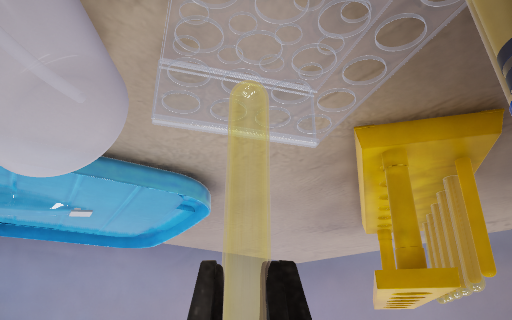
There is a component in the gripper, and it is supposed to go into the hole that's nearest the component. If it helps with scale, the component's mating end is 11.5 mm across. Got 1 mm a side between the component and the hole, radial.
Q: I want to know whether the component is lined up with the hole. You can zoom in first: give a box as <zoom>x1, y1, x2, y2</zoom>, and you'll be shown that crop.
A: <zoom>100, 0, 390, 290</zoom>
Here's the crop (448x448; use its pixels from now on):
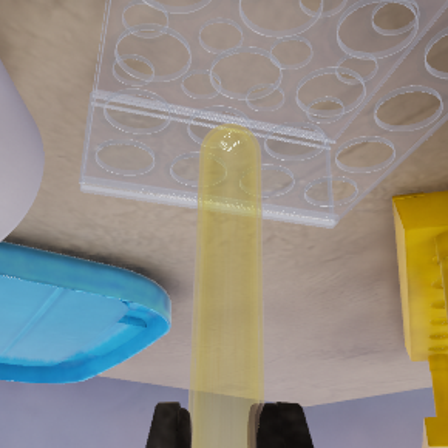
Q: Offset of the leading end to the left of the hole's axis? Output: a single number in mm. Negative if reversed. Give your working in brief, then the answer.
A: Leading end at x=230, y=129, hole at x=245, y=77
Gap along the axis ≈ 10.6 mm
Pushed straight in, it lands at x=231, y=84
Its miss has a component of 14.6 px to the left
Scale that way ≈ 5.1 px/mm
Offset = 14.6 / 5.1 = 2.9 mm
Answer: 2.9
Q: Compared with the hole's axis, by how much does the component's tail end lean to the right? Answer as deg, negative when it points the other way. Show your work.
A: Leading end at x=230, y=129
50 mm back along its center line: x=226, y=394
If it were straight, that would be at x=228, y=396
The difference has a component of 1.8 px to the left
At about 6.4 px/mm, that's 1.8 / 6.4 = 0.3 mm
Its tail end leans asin(0.3 / 50) = 0° that way
Answer: 0
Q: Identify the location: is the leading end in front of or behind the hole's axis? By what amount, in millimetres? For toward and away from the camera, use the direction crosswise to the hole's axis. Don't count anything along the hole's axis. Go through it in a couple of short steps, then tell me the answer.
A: Leading end at x=230, y=129, hole at x=245, y=77
Gap along the axis ≈ 10.6 mm
Pushed straight in, it lands at x=231, y=84
Its miss has a component of 6.8 px away from the viewer
Scale that way ≈ 3.35 px/mm
Offset = 6.8 / 3.35 = 2.0 mm
Answer: Behind, 2.0 mm
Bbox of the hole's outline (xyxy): [211, 53, 280, 99]
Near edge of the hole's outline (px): x=246, y=53
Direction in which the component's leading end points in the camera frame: [0.01, -0.91, 0.42]
